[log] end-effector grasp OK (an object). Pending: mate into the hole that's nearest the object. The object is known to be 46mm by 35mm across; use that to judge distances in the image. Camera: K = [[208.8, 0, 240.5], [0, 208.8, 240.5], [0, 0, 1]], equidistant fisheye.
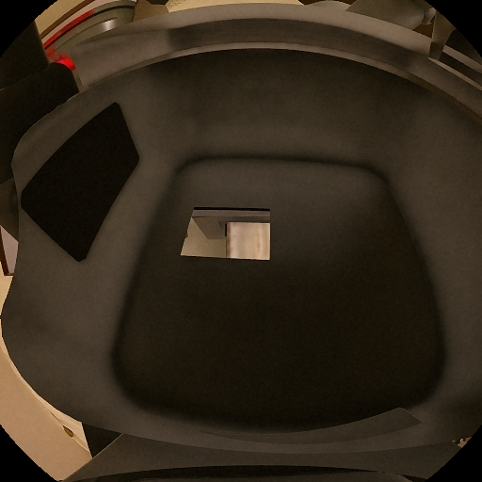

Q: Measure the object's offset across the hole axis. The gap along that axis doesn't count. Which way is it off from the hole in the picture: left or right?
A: Right
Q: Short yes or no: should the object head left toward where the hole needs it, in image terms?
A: Yes
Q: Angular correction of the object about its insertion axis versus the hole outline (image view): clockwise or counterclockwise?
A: counterclockwise
